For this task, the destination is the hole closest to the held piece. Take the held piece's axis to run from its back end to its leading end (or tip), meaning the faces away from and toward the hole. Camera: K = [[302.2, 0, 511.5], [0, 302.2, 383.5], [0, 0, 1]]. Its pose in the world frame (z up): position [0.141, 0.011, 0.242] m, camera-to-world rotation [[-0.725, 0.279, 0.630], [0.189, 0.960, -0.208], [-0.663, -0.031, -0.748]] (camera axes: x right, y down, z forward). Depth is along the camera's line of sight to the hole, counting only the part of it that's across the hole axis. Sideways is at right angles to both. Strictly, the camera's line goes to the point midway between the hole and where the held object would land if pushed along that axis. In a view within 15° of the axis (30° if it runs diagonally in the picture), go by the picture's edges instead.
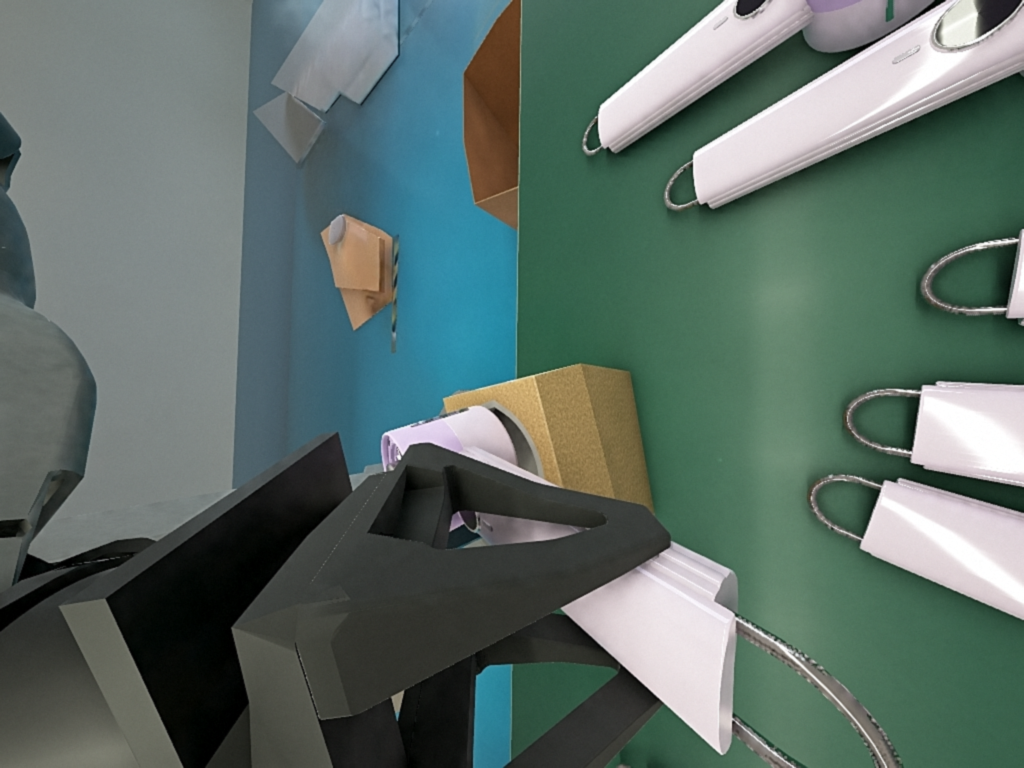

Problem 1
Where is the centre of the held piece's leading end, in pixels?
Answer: (489, 451)
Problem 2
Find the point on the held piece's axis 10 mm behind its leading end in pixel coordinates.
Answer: (476, 456)
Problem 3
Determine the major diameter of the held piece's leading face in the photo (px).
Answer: 97 px
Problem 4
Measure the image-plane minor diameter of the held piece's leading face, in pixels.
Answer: 46 px
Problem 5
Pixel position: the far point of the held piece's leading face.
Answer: (471, 460)
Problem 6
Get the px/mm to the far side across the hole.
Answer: 0.8
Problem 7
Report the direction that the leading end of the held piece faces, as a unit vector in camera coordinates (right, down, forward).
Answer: [0.78, -0.22, 0.58]
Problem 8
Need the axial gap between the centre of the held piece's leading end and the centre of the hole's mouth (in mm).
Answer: 4.4 mm
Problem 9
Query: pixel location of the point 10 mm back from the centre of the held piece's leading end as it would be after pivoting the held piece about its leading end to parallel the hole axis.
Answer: (476, 456)
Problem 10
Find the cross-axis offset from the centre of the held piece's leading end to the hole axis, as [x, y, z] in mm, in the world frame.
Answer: [-3.8, 7.6, -0.6]
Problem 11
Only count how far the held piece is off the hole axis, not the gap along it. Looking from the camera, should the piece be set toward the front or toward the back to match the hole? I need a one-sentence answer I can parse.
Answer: It should be set toward the front.
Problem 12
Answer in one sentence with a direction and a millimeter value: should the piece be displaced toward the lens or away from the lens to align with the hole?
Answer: It should be displaced 2.5 mm toward the lens.
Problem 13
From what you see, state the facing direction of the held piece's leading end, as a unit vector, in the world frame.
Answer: [-0.26, -0.18, -0.95]
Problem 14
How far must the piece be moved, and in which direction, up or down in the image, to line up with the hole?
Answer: 8.2 mm down
